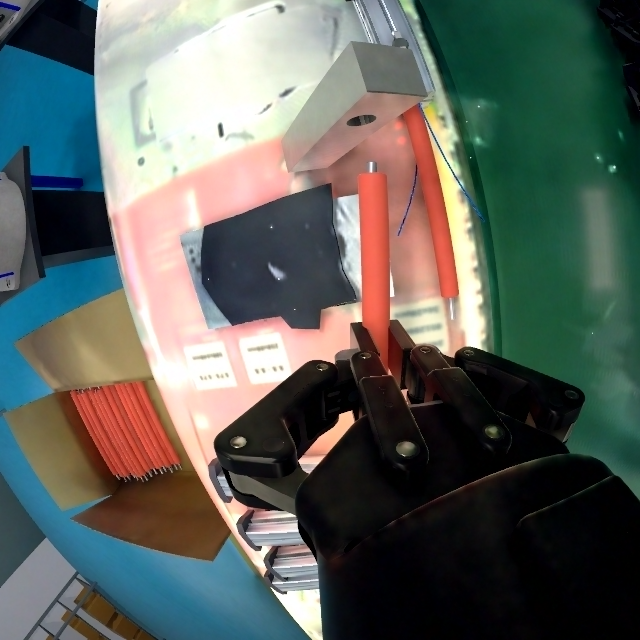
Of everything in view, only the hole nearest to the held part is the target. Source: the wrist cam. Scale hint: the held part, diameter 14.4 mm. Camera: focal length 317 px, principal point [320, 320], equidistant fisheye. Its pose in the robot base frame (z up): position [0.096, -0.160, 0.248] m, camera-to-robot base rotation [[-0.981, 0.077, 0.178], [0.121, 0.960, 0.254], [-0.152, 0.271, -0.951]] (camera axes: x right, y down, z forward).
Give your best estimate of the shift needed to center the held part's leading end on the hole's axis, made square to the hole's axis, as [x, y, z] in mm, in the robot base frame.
[0.0, 0.0, 3.7]
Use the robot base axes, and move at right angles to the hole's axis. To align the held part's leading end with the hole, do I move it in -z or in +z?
+z
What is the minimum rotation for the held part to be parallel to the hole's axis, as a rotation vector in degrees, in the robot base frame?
[1, 0, 10]
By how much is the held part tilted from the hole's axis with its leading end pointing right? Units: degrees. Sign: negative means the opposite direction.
10
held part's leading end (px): [371, 162]
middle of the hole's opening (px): [361, 120]
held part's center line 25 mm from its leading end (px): [373, 210]
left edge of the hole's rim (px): [346, 124]
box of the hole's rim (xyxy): [346, 114, 376, 126]
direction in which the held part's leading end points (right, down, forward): [-0.05, -0.96, -0.28]
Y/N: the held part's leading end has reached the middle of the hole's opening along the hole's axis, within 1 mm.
no
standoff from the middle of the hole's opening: 21.7 mm
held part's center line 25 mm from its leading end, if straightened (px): [382, 209]
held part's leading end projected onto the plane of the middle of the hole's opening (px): [361, 123]
